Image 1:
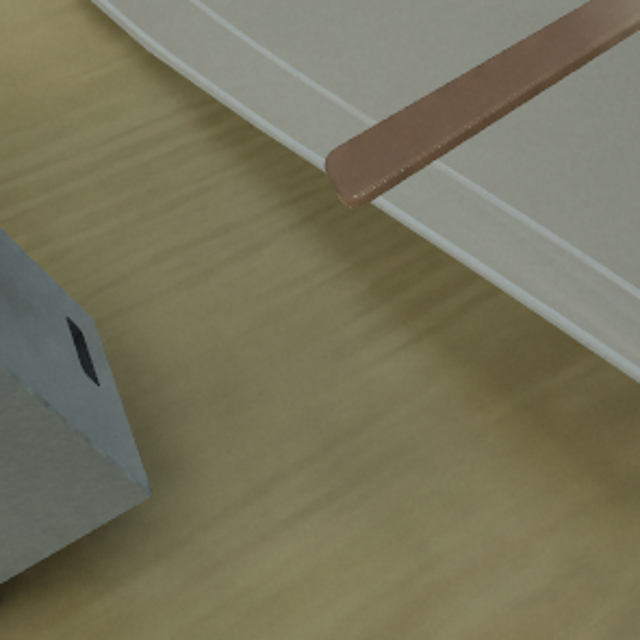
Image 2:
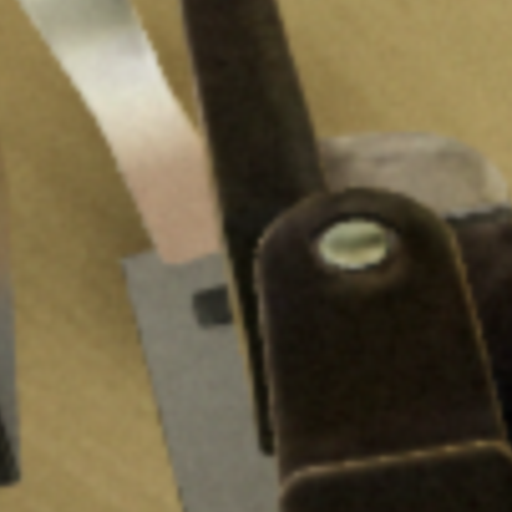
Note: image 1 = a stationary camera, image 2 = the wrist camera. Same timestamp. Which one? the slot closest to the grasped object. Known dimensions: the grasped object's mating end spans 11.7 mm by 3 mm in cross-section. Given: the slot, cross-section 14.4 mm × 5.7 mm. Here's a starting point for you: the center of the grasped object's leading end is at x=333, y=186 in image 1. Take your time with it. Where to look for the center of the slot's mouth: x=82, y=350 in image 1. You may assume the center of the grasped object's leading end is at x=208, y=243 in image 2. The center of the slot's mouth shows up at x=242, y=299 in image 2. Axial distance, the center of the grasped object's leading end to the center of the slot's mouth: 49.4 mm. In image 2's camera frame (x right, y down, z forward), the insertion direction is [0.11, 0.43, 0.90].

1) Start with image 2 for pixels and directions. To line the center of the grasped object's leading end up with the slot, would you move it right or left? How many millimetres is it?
1.5 mm left

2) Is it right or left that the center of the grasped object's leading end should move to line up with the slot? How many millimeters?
1.5 mm left

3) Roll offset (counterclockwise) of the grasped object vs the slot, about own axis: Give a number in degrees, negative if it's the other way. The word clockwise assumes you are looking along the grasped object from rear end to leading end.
+3.7

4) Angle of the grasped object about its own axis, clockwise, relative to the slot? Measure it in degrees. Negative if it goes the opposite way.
-3.7

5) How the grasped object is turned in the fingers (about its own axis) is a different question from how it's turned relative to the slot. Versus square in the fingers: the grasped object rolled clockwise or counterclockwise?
Counterclockwise

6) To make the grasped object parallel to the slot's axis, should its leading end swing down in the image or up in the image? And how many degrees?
1.3° up

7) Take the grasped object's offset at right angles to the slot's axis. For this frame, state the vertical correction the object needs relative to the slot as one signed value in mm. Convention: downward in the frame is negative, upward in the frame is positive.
+1.5 mm

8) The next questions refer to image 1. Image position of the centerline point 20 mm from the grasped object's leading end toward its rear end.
x=450, y=115

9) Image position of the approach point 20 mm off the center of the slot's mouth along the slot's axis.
x=180, y=288

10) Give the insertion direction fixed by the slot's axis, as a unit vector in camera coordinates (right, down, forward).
[-0.81, 0.48, 0.34]

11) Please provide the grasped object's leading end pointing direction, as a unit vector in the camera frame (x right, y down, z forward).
[-0.83, 0.46, 0.33]

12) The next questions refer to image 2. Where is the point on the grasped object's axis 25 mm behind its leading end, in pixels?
x=181, y=193

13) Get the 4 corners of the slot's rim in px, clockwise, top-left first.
x=189, y=293, x=285, y=268, x=295, y=304, x=199, y=330

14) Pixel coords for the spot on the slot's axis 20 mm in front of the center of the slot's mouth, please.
x=226, y=274

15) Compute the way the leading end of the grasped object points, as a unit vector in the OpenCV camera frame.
[0.10, 0.45, 0.89]

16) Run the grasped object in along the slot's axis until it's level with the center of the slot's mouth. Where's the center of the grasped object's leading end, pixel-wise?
x=252, y=309

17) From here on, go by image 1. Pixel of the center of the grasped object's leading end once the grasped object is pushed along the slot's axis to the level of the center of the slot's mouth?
x=78, y=349

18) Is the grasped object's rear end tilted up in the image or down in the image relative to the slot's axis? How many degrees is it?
1.3° down

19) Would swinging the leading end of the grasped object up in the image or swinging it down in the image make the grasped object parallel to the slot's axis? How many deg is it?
1.3° down

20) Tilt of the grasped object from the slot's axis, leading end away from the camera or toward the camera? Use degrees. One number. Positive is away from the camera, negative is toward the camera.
-0.3
